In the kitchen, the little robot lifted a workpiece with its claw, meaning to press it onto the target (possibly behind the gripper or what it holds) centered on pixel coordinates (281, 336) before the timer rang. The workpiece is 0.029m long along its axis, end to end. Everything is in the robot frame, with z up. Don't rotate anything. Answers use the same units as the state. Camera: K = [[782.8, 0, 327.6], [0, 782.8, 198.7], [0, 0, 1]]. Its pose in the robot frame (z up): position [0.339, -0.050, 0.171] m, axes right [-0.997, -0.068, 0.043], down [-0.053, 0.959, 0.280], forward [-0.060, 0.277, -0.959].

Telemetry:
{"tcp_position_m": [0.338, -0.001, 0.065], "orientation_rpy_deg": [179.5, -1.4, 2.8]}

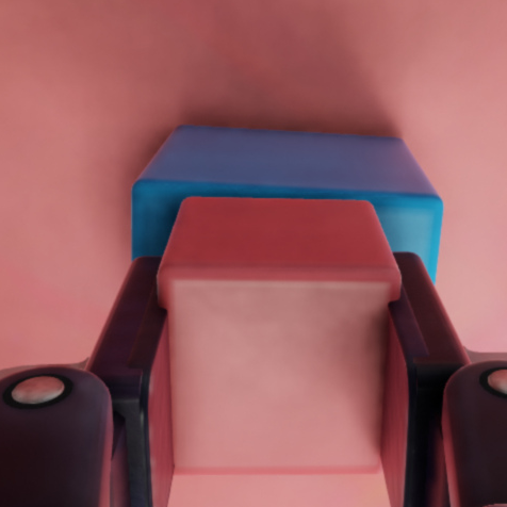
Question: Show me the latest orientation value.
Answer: [179.5, -1.4, 2.8]

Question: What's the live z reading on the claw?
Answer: 0.065

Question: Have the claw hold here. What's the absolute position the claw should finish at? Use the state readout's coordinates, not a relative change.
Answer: [0.338, -0.001, 0.065]
